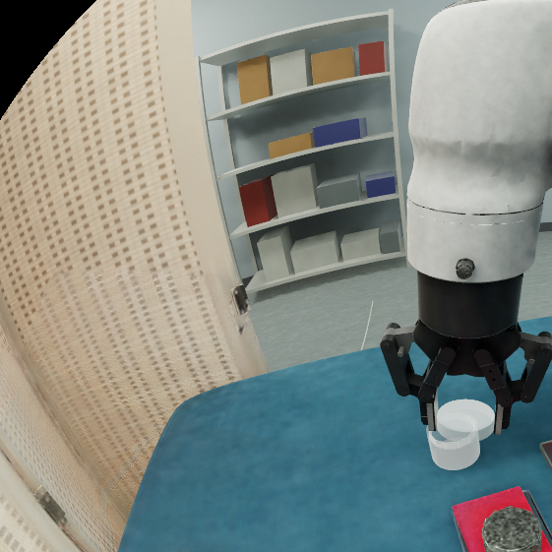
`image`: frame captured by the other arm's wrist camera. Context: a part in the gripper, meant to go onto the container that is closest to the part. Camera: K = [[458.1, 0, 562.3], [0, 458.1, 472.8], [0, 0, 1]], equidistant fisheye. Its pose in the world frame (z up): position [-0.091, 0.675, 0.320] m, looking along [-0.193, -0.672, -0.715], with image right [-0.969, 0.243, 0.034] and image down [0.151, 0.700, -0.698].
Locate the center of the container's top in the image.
[451, 427]
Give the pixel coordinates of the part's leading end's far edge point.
[462, 409]
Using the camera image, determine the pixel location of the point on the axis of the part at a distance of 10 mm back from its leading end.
[465, 416]
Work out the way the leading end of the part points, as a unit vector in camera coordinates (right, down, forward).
[-0.14, 0.75, 0.64]
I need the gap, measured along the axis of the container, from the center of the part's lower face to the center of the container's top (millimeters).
17.1
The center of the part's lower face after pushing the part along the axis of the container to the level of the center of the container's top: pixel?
[467, 438]
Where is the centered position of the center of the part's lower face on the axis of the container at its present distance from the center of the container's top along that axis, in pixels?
[449, 413]
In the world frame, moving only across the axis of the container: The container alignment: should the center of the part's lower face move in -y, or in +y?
-y
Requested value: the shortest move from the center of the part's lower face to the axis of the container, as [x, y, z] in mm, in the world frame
[13.9, -20.8, 0.0]
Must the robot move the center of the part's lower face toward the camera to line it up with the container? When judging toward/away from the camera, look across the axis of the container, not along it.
no
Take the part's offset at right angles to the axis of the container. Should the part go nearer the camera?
No
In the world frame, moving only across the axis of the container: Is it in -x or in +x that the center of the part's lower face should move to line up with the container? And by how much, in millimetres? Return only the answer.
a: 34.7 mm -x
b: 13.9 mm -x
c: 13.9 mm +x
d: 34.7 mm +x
c
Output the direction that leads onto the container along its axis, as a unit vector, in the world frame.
[0.00, 0.00, -1.00]
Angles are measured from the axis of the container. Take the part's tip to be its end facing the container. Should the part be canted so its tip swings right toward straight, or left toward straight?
Right
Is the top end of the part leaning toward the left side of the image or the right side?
Right side
